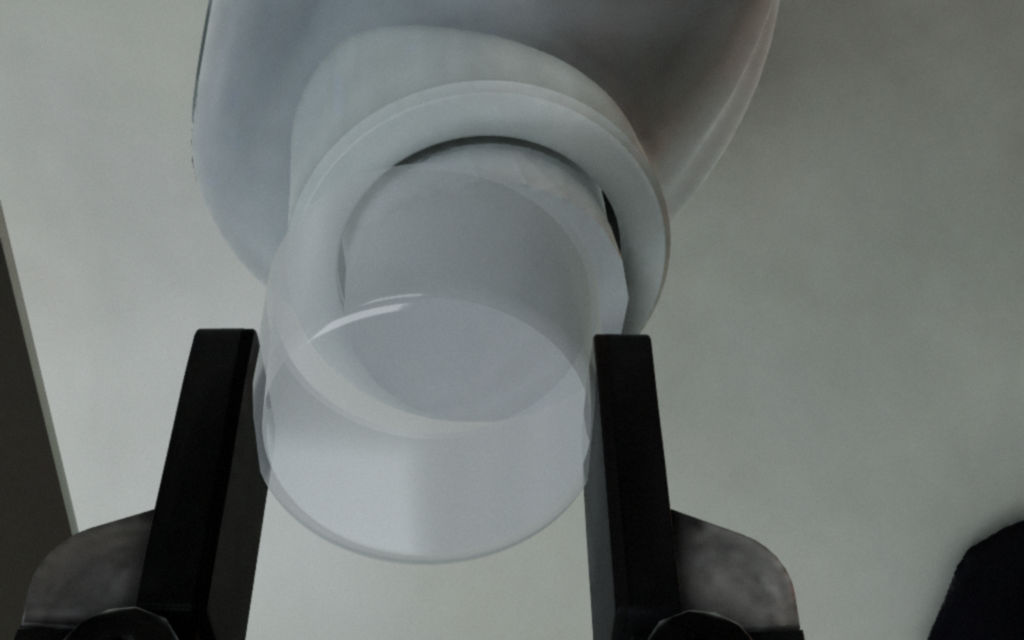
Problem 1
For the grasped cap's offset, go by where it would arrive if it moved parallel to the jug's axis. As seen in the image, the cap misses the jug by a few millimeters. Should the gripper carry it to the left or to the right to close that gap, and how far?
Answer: To the right, 8 mm
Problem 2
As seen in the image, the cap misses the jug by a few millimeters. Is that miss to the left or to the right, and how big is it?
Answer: To the left, 8 mm
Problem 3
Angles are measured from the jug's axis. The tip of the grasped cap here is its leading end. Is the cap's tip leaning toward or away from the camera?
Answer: It's leaning toward the camera.
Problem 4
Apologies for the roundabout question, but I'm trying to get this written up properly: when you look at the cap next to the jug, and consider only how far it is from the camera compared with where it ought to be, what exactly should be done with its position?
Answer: Move it farther from the camera
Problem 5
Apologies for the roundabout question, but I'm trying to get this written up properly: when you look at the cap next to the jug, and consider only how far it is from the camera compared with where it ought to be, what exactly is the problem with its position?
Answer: It's too close to the camera
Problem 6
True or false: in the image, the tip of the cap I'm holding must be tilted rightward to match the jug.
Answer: False
